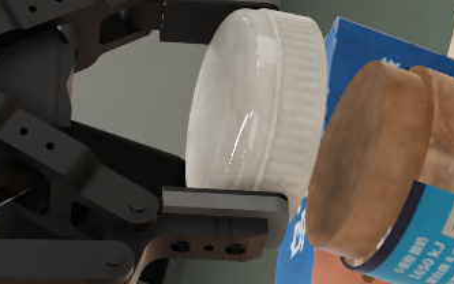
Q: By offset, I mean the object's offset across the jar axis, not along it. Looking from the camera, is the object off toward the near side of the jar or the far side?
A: Far side
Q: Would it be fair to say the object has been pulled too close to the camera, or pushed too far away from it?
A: pushed
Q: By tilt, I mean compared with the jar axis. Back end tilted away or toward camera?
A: toward
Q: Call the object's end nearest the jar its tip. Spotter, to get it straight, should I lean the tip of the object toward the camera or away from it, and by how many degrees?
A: Toward the camera, 4°
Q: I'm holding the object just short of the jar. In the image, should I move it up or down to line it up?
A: down
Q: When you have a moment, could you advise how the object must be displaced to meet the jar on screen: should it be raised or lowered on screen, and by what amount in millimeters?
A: Lowered, 2.0 mm
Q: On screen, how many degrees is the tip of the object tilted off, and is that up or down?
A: 9°, up
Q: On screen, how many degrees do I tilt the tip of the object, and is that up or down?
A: 9°, down
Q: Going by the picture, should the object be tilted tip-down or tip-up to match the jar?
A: tip-down
